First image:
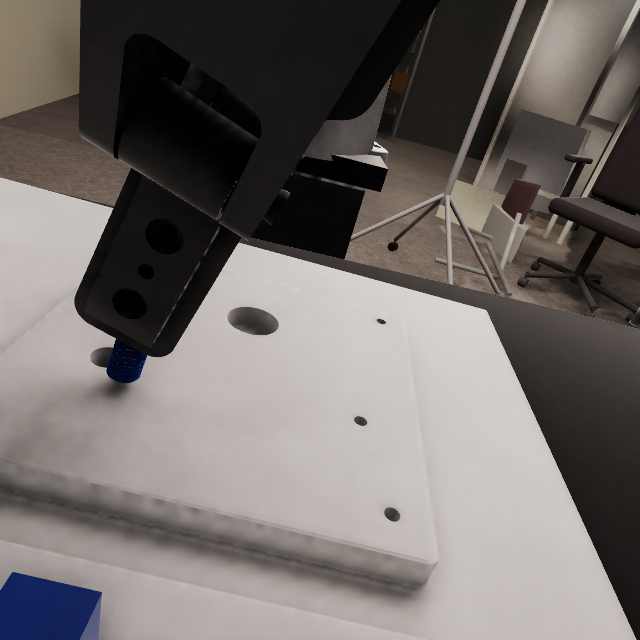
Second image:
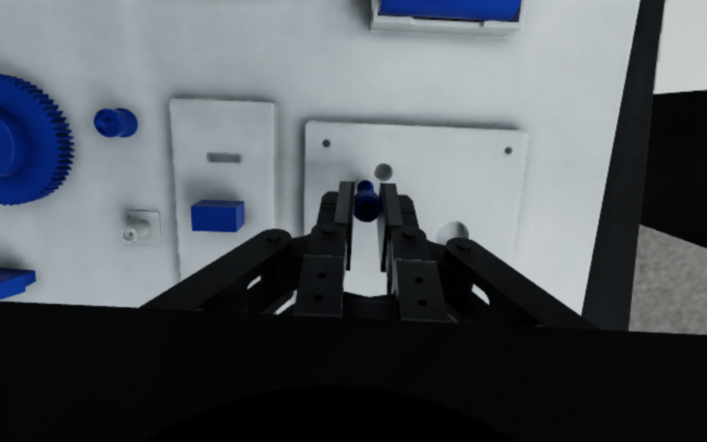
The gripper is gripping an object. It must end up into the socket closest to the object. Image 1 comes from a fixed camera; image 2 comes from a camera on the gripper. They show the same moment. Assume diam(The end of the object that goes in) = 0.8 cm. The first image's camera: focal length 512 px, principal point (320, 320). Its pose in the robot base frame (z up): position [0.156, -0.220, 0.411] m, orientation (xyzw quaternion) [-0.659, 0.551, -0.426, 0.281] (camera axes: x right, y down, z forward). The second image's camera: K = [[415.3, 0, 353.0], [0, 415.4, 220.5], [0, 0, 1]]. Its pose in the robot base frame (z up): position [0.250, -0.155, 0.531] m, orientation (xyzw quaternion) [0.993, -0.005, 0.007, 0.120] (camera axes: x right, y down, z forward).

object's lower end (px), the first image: (123, 373)
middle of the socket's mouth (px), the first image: (108, 356)
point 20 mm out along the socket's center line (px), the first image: (112, 291)
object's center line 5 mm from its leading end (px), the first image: (128, 358)
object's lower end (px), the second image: (365, 187)
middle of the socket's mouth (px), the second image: (383, 172)
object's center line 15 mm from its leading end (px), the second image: (366, 198)
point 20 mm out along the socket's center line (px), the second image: (387, 177)
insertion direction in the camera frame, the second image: [-0.02, -0.24, 0.97]
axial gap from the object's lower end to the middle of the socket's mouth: 3.3 mm
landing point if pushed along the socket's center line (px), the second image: (365, 186)
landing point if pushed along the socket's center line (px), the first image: (122, 383)

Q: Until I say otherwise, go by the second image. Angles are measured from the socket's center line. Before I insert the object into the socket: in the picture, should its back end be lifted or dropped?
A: Lifted

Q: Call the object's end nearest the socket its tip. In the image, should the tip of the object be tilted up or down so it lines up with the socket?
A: down

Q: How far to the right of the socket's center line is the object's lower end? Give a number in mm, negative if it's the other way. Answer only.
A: -9.2

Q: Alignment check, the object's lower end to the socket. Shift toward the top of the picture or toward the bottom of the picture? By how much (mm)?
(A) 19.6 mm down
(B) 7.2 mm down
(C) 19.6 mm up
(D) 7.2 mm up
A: D
